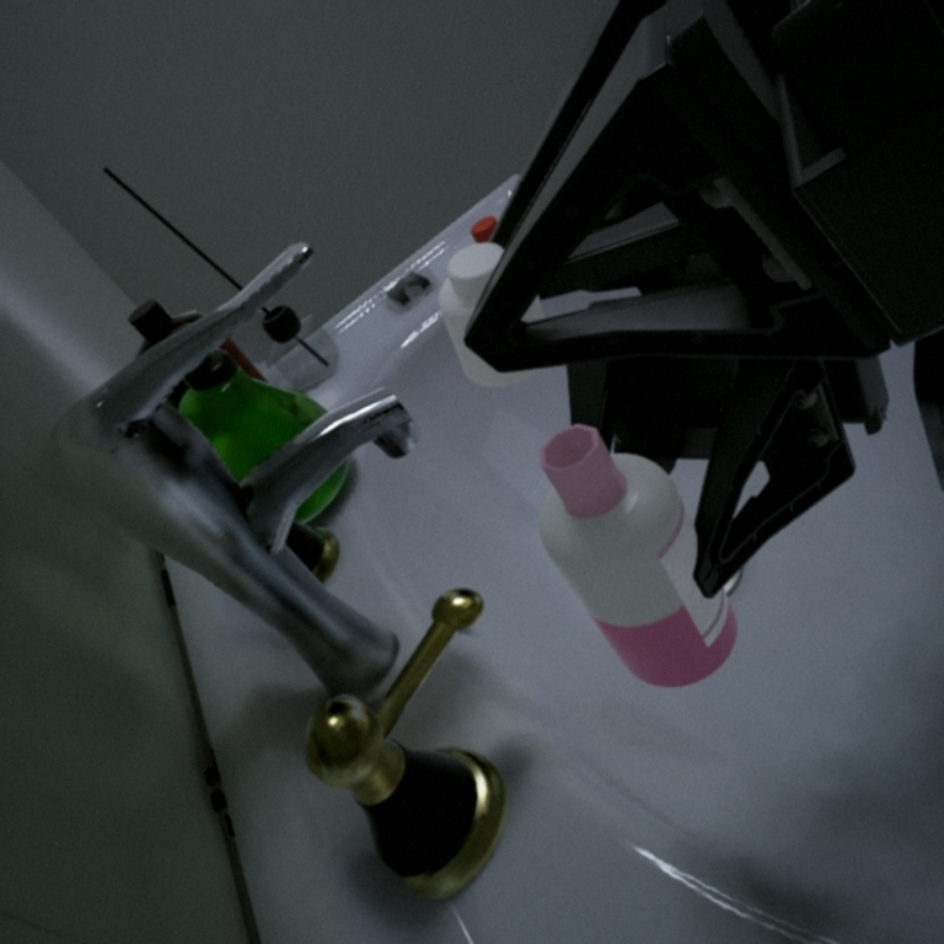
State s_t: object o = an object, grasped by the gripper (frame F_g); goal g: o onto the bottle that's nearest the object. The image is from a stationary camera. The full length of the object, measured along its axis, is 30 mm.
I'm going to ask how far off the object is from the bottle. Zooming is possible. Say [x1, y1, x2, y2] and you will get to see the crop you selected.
[350, 210, 680, 540]
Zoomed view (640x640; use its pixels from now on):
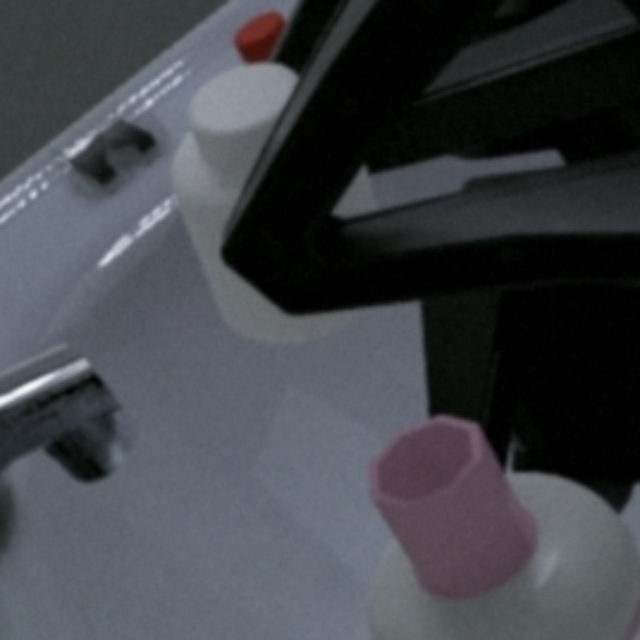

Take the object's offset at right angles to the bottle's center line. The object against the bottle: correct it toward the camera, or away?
toward the camera

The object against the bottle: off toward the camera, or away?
away

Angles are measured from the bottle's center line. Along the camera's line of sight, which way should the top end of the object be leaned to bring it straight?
Away from the camera

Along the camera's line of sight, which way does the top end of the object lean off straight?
Toward the camera

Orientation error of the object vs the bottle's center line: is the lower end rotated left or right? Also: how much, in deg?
left, 9 deg

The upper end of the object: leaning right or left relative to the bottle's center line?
right
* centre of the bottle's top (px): (424, 460)
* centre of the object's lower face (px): (303, 280)
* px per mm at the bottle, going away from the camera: 4.4
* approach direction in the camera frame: [0.47, 0.66, 0.59]
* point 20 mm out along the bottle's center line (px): (367, 361)
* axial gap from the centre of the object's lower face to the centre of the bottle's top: 33.1 mm
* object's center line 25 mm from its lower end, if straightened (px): (213, 128)
